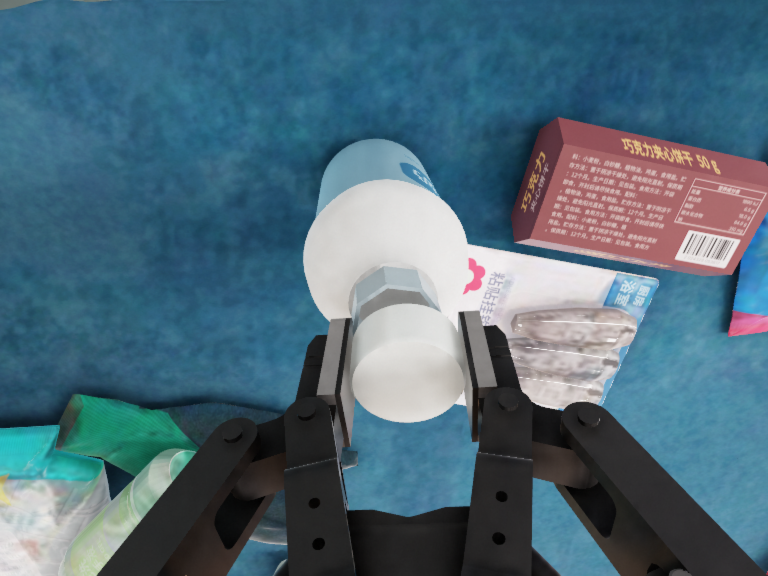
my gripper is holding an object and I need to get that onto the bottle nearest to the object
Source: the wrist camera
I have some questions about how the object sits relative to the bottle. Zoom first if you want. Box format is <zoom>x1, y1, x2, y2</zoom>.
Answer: <zoom>290, 250, 480, 440</zoom>
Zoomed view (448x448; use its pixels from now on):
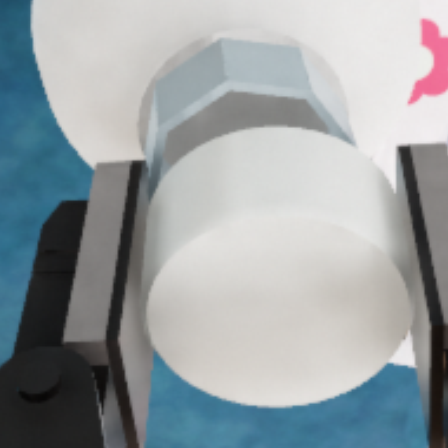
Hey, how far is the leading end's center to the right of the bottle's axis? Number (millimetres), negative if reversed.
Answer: 1.9
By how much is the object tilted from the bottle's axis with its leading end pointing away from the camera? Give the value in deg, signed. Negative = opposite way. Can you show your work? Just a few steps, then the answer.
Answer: Leading end at (273,229)
10 mm back along its center line: (276,278)
If it were straight, that would be at (281,271)
The difference has a component of 6.3 px further from the camera
At about 6.05 px/mm, that's 6.3 / 6.05 = 1.0 mm
Its tail end leans asin(1.0 / 10) = 6° that way, so its leading end points nearer to the camera
Final answer: -6
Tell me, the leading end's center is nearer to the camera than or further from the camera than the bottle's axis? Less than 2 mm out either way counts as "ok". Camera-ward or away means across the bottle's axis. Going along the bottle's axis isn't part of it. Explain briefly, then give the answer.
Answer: Leading end at (273,229), bottle at (251,175)
Gap along the axis ≈ 2.9 mm
Pushed straight on, it lands at (271,218)
Its miss has a component of 46.1 px further from the camera
Scale that way ≈ 5.94 px/mm
Offset = 46.1 / 5.94 = 7.8 mm
Final answer: further
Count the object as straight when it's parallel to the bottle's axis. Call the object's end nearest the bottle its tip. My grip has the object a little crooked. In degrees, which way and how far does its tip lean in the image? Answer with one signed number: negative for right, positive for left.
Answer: -5°
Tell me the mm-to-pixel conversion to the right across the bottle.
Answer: 7.1
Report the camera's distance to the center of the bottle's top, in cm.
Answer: 17.2 cm
